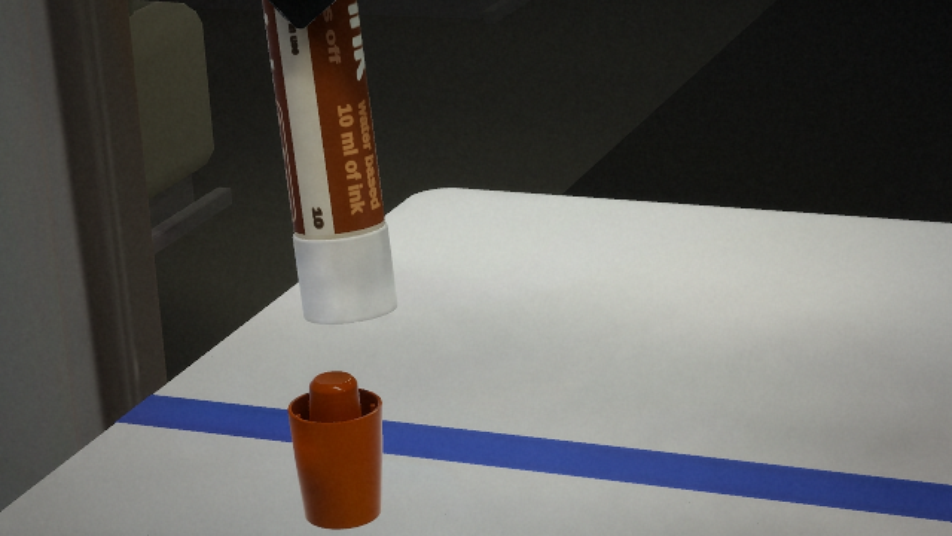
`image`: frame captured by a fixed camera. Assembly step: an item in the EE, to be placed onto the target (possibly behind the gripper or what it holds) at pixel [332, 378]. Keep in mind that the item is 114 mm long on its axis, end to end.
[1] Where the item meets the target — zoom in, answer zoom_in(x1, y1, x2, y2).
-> zoom_in(250, 130, 520, 400)
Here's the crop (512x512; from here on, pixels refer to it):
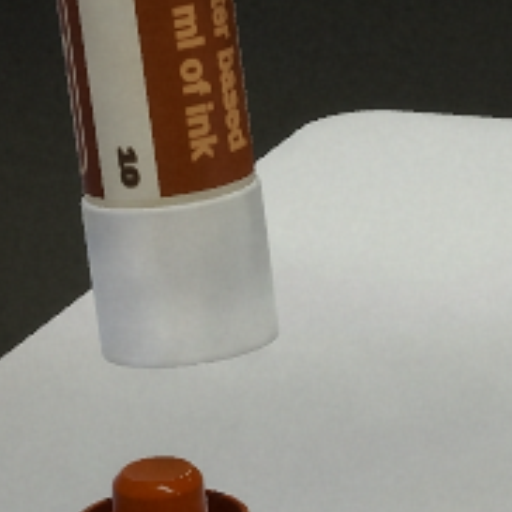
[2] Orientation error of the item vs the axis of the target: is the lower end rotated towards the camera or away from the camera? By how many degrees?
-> towards, 6°
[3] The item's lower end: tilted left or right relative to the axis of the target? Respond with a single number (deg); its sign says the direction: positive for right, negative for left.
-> 3
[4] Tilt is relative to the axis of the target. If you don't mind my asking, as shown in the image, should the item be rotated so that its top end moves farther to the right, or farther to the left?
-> Its top end should move 3° farther to the right.
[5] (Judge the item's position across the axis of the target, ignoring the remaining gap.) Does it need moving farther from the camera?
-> No.
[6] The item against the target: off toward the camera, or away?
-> away
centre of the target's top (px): (156, 469)
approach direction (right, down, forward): [0.05, 0.94, 0.33]
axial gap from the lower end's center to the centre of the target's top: 11.5 mm
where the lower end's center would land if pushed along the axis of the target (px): (199, 451)
